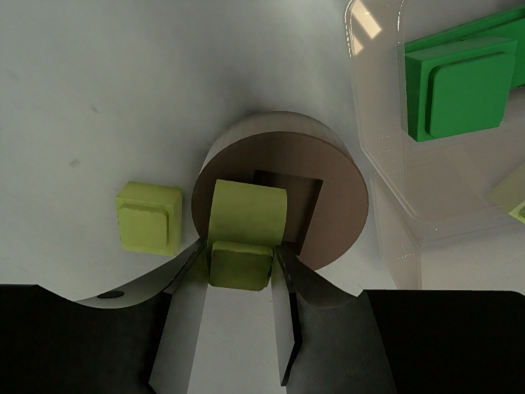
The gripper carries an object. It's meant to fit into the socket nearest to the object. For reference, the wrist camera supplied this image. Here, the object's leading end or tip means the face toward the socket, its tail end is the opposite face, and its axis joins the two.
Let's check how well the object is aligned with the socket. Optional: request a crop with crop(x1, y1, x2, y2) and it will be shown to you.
crop(150, 110, 420, 380)
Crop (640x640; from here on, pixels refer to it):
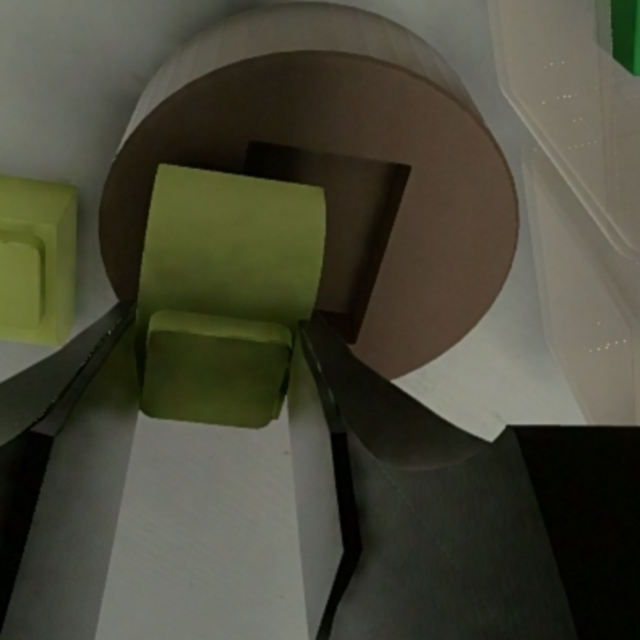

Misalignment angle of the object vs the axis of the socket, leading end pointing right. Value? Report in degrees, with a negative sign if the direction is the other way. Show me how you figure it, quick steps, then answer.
Leading end at [224, 267]
20 mm back along its center line: [219, 338]
If it were straight, that would be at [217, 333]
The difference has a component of 2.5 px right
At about 5.35 px/mm, that's 2.5 / 5.35 = 0.5 mm
Its tail end leans asin(0.5 / 20) = 1° that way, so its leading end points left
So: -1

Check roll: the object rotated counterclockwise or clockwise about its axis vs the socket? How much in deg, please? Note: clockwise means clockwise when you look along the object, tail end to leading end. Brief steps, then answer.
Across its leading end, its midline runs from [148, 257] to [298, 277]
Matched to the socket, that would run from [148, 258] to [298, 276]
So it's rolled about 1° clockwise
So: Clockwise, 1°

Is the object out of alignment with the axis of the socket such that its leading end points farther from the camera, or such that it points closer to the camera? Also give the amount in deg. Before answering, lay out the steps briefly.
Leading end at [224, 267]
20 mm back along its center line: [219, 338]
If it were straight, that would be at [217, 333]
The difference has a component of 6.1 px farther from the camera
At about 3.98 px/mm, that's 6.1 / 3.98 = 1.5 mm
Its tail end leans asin(1.5 / 20) = 4° that way, so its leading end points closer to the camera
So: Closer, 4°

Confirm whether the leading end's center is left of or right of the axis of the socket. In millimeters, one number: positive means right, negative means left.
-17.4

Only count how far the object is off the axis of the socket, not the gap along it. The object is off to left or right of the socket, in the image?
Left

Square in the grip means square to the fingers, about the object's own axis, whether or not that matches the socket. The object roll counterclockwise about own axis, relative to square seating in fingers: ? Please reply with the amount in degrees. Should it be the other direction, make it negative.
-9

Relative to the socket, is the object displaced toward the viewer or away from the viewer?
Away from the viewer

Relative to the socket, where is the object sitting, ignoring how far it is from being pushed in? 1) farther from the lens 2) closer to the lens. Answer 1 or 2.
1
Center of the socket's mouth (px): [307, 252]
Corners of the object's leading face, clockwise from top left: [158, 162], [324, 187], [277, 352], [140, 335]
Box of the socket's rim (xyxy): [216, 139, 412, 345]
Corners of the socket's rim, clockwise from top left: [248, 139], [412, 165], [355, 345], [216, 326]
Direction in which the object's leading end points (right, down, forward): [0.00, -0.60, 0.80]
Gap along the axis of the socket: 3.7 mm
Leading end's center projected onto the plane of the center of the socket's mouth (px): [225, 257]
